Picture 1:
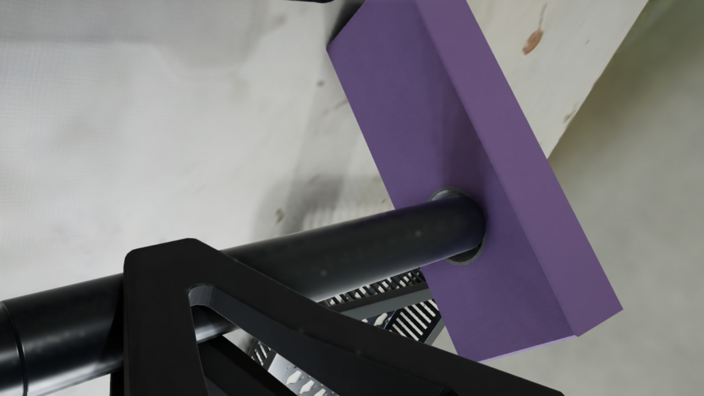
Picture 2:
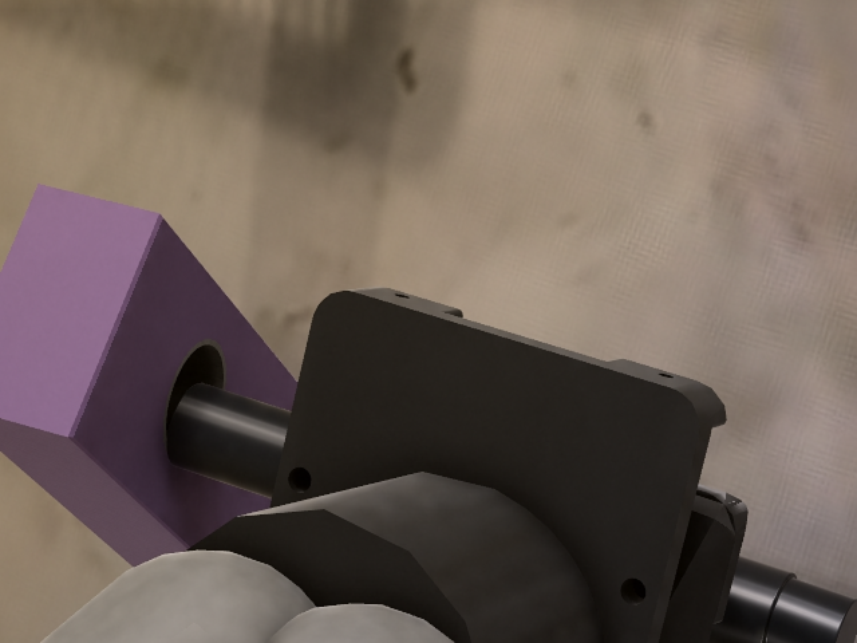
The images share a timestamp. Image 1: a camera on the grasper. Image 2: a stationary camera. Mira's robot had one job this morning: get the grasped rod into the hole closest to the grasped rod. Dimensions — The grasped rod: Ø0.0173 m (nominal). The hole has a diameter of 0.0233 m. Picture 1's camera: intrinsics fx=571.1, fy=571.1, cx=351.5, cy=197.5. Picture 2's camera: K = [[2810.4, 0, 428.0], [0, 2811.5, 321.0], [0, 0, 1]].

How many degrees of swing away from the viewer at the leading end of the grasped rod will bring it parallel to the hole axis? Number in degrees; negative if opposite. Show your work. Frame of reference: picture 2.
Leading end at (189, 424)
50 mm back along its center line: (414, 498)
If it were straight, that would be at (419, 487)
The difference has a component of 1.6 px toward the viewer
At about 1.81 px/mm, that's 1.6 / 1.81 = 0.9 mm
Its rear end leans asin(0.9 / 50) = 1° that way, so its leading end points away from the viewer
Answer: -1

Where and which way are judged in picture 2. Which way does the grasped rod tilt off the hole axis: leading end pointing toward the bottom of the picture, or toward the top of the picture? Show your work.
Leading end at (189, 424)
50 mm back along its center line: (414, 498)
If it were straight, that would be at (419, 487)
The difference has a component of 12.2 px toward the bottom of the picture
At about 5.26 px/mm, that's 12.2 / 5.26 = 2.3 mm
Its rear end leans asin(2.3 / 50) = 3° that way, so its leading end points toward the top of the picture
Answer: Up

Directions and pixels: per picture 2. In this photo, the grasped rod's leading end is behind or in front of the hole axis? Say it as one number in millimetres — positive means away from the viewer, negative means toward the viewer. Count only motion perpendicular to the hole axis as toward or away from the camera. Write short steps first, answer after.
Picture 2: leading end at (189, 424), hole at (195, 402)
Picture 1: leading end at (462, 222), hole at (453, 226)
Let g be the gap along the axis, d the offset away from picture 2's camera, and s the offset downward in picture 2
s ≈ 4.6 mm
In picture 2 it looks 0.0 mm out along the axis: 0.91 g + 0.42 d = 0.0
In picture 1 it looks -0.3 mm across the axis (down is positive): -0.91 d - 0.41 s = -0.3
Solving: g = 0.8 mm, d = -1.7 mm
Answer: -1.7

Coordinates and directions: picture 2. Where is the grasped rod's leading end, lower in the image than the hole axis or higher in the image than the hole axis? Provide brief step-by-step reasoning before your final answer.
Leading end at (189, 424), hole at (195, 402)
Gap along the axis ≈ 0.8 mm
Pushed straight in, it lands at (185, 423)
Its miss has a component of 23.5 px toward the bottom of the picture
Scale that way ≈ 5.08 px/mm
Offset = 23.5 / 5.08 = 4.6 mm
Answer: Lower
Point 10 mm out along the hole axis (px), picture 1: (432, 232)
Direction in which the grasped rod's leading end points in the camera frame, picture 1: [0.73, -0.14, 0.67]
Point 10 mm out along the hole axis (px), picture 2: (240, 414)
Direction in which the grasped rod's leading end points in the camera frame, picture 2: [-0.89, -0.27, 0.37]
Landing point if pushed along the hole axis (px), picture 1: (464, 221)

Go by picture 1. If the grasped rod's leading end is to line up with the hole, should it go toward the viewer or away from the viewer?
Away

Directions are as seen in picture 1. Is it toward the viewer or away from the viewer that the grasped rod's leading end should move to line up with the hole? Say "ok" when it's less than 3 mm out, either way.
Away
